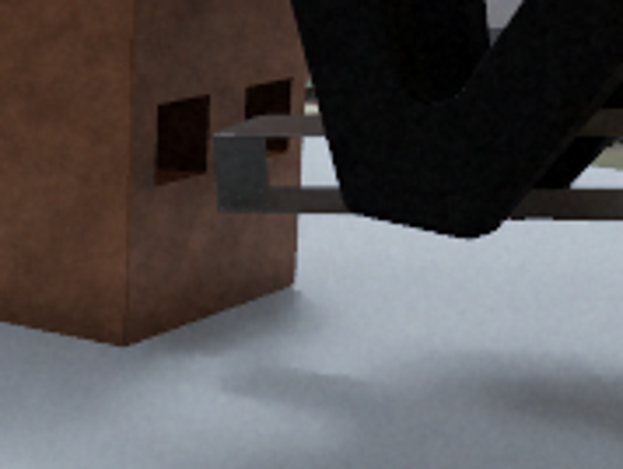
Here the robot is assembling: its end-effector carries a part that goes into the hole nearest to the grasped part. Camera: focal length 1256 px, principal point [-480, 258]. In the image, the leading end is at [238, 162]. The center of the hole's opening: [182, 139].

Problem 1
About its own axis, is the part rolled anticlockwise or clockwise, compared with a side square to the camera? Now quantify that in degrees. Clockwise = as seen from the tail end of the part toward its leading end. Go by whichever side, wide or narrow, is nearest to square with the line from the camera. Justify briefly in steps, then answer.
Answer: Across its leading end, its midline runs from [235, 124] to [241, 201]
Square to the camera, that would run from [239, 123] to [236, 202]
So it's rolled about 13° anticlockwise
Answer: anticlockwise, 13 degrees
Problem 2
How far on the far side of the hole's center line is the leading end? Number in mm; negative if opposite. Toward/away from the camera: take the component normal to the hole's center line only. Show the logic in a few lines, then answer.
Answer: Leading end at [238, 162], hole at [182, 139]
Gap along the axis ≈ 10.4 mm
Pushed straight in, it lands at [162, 157]
Its miss has a component of 18.3 px nearer to the camera
Scale that way ≈ 3.98 px/mm
Offset = 18.3 / 3.98 = 4.6 mm
Answer: -4.6
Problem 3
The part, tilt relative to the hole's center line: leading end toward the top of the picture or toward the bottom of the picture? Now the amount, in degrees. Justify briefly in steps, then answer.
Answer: Leading end at [238, 162]
30 mm back along its center line: [510, 162]
If it were straight, that would be at [509, 182]
The difference has a component of 20.2 px toward the top of the picture
At about 9.01 px/mm, that's 20.2 / 9.01 = 2.2 mm
Its tail end leans asin(2.2 / 30) = 4° that way, so its leading end points toward the bottom of the picture
Answer: down, 4 degrees
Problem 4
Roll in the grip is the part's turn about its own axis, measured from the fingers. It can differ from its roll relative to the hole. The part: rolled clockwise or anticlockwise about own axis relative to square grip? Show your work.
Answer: Across its leading end, its midline runs from [235, 124] to [241, 201]
Square in the fingers, that would run from [237, 123] to [238, 201]
So it's rolled about 7° anticlockwise
Answer: anticlockwise
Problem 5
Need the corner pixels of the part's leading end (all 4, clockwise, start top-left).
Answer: [210, 133], [259, 115], [264, 190], [216, 211]
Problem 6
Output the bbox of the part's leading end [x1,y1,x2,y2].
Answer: [210, 115, 264, 211]
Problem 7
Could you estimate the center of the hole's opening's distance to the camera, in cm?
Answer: 20.1 cm
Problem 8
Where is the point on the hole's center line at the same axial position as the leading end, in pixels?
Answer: [258, 144]
